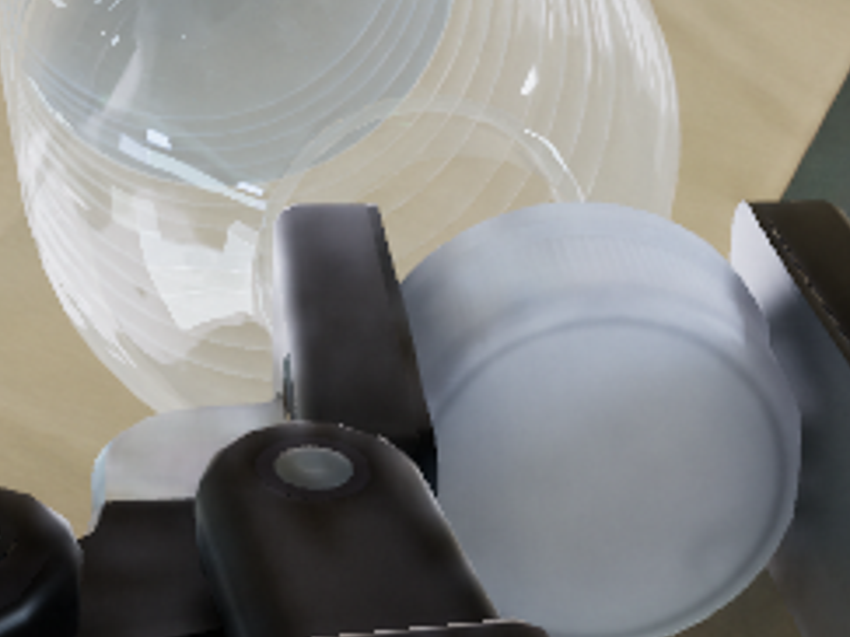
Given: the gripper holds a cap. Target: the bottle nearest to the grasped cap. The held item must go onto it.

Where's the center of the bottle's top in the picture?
[427, 266]
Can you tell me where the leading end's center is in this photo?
[564, 388]
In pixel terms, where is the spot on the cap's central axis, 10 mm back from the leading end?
[590, 467]
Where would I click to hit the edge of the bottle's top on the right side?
[598, 260]
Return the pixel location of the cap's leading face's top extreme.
[576, 199]
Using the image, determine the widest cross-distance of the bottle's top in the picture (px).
347
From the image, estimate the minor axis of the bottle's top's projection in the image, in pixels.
323
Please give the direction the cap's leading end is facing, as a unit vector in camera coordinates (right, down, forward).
[-0.03, -0.36, 0.93]
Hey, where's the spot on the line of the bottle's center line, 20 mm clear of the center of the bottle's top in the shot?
[485, 352]
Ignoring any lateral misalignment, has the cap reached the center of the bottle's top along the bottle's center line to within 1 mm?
no
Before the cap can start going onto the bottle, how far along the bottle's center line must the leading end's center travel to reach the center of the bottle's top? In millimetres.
29.3 mm
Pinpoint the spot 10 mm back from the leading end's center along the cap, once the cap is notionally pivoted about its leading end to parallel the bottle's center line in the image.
[604, 444]
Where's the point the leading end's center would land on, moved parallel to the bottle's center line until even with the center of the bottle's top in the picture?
[468, 257]
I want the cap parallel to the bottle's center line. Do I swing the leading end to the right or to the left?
left
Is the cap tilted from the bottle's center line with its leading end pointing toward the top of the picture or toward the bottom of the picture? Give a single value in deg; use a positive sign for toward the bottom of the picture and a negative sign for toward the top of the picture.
-9
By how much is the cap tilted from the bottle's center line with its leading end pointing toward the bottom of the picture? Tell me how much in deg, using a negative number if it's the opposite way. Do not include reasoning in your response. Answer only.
-9
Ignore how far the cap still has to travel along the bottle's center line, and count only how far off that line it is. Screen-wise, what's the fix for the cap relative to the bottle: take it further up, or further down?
Take it further down on the screen.
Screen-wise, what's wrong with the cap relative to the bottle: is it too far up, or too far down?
It's too far up on the screen.
